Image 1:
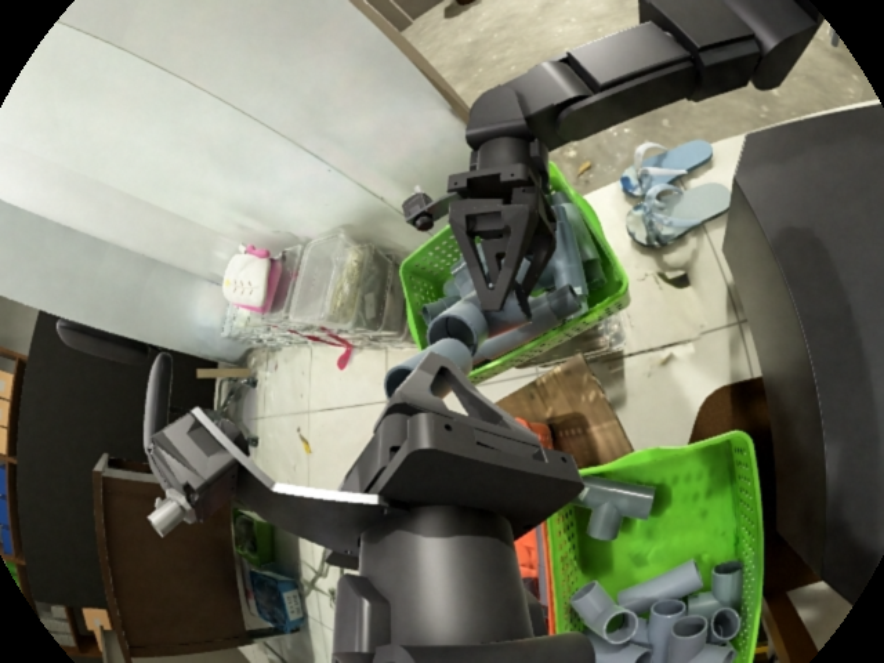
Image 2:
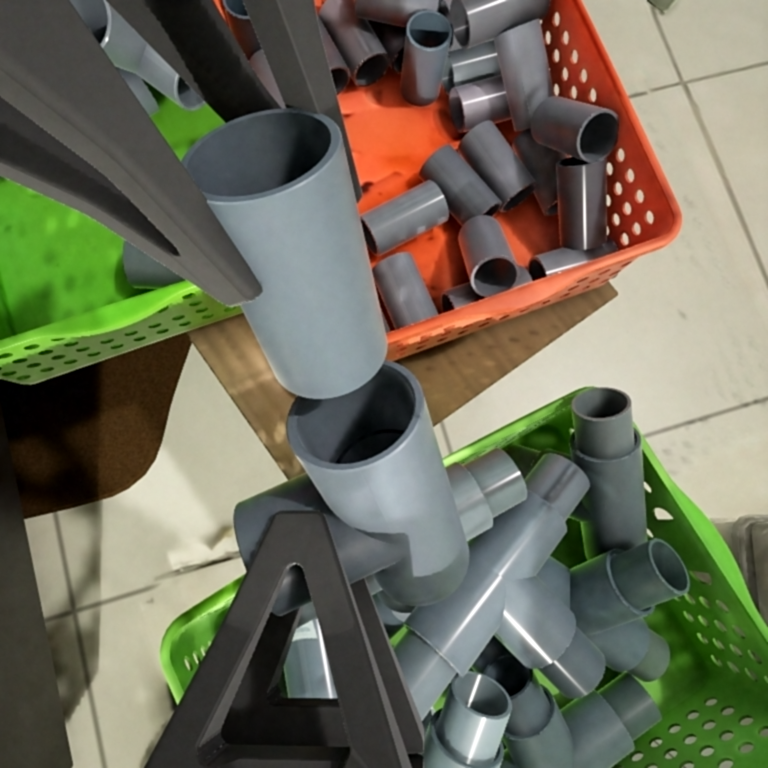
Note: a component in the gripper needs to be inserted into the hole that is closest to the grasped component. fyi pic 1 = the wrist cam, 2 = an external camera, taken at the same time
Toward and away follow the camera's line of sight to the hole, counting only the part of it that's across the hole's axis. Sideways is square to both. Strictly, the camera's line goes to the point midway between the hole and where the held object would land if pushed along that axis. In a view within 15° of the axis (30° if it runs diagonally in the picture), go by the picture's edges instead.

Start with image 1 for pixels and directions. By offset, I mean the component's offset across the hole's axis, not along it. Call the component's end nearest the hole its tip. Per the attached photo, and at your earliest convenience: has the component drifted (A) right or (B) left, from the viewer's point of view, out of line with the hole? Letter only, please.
A

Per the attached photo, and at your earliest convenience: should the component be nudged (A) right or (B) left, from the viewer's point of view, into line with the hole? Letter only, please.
B

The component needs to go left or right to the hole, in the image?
Left

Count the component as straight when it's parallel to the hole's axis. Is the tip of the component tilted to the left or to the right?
The tip is tilted to the right.

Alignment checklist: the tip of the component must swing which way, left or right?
left

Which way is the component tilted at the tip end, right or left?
Right

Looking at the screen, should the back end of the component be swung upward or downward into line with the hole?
downward

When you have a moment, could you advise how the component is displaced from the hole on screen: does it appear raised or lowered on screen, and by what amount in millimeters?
Lowered, 9.6 mm
